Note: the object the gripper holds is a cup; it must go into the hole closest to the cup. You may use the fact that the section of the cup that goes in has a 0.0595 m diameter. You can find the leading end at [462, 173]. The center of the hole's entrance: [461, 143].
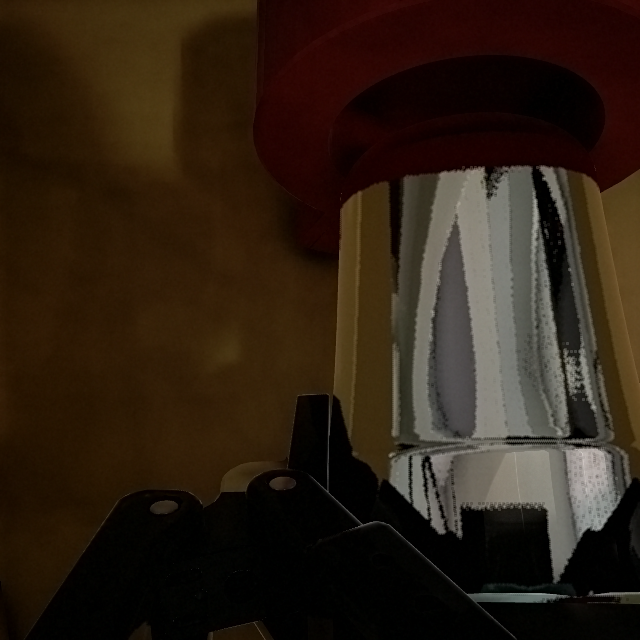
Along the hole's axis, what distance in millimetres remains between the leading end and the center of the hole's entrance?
1.9 mm
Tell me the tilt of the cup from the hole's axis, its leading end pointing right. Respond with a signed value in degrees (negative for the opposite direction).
-1
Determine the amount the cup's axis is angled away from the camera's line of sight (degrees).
61°
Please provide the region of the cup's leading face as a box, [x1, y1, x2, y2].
[350, 106, 581, 223]
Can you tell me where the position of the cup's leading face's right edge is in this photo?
[580, 159]
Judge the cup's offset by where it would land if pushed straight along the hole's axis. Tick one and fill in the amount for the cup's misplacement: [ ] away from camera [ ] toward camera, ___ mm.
Away from camera, 10.2 mm
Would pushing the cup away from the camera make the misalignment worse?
Yes
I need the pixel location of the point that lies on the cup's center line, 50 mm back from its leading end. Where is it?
[478, 379]
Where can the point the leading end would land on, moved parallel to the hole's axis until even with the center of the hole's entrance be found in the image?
[461, 166]
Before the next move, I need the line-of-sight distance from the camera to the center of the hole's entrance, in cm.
16.9 cm
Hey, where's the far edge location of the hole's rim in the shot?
[466, 204]
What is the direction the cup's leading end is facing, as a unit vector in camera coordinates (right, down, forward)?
[-0.01, -0.95, 0.31]
